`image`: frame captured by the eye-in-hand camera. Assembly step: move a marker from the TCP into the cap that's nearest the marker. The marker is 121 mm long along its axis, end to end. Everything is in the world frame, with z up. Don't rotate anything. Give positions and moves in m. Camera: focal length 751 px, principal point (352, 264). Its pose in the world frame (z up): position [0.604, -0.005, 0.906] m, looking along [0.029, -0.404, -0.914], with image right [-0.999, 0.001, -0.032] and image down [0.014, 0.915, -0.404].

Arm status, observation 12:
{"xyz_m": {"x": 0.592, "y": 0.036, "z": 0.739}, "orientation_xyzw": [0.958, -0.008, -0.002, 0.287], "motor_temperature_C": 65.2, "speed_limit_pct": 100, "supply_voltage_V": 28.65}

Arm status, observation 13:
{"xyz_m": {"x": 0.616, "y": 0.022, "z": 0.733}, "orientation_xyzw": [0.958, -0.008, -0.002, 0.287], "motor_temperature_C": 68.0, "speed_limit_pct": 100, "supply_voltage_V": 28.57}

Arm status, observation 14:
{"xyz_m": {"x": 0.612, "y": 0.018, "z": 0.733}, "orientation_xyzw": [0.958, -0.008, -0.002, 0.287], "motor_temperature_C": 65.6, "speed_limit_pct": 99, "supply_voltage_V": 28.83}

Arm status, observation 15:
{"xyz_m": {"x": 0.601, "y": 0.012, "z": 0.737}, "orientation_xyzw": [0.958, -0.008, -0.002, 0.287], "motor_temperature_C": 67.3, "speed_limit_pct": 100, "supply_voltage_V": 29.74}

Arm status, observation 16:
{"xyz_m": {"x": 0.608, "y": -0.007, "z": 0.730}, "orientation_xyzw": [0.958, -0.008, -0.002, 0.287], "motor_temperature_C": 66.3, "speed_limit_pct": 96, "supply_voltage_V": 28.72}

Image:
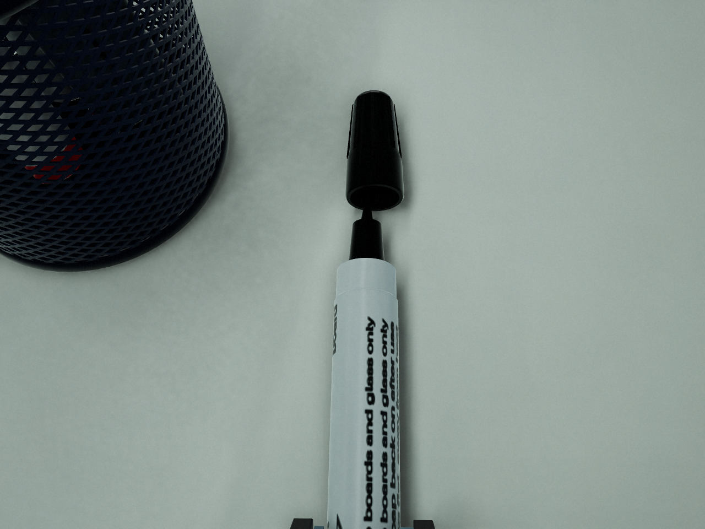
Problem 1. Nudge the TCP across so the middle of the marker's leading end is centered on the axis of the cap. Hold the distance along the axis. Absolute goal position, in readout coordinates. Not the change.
{"x": 0.606, "y": -0.007, "z": 0.732}

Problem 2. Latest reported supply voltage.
28.72 V

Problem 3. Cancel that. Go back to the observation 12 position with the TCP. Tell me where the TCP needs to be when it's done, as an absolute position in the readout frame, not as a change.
{"x": 0.592, "y": 0.036, "z": 0.739}
